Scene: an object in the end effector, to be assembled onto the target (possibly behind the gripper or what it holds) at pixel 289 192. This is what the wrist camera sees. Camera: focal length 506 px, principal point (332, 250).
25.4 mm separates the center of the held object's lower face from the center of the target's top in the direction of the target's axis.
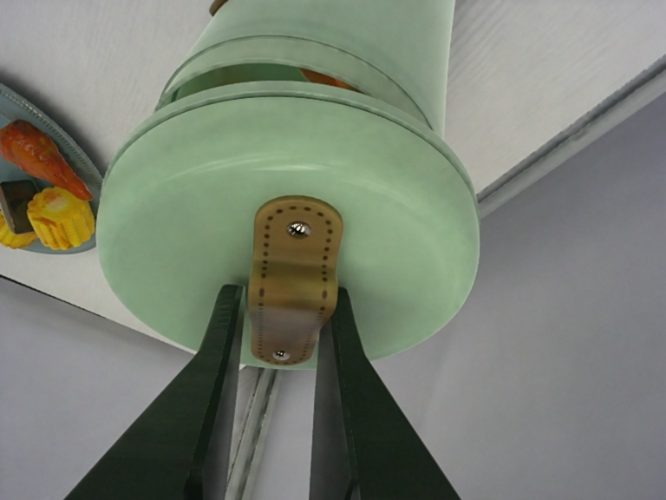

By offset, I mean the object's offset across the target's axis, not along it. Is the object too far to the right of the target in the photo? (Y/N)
Y
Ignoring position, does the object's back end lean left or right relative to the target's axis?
right
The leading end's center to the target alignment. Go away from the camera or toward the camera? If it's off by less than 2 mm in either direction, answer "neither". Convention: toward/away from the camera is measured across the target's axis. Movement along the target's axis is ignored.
away
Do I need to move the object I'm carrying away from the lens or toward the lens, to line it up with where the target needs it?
I need to move it away from the lens.
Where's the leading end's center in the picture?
(293, 237)
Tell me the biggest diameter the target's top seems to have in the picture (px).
302
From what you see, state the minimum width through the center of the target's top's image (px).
208
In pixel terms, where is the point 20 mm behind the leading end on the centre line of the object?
(289, 290)
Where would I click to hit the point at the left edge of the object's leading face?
(104, 202)
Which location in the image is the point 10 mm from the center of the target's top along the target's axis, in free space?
(282, 213)
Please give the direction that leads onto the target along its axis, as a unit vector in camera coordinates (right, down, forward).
[0.18, -0.77, 0.61]
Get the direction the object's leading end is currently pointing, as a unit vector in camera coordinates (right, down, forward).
[0.01, -0.79, 0.61]
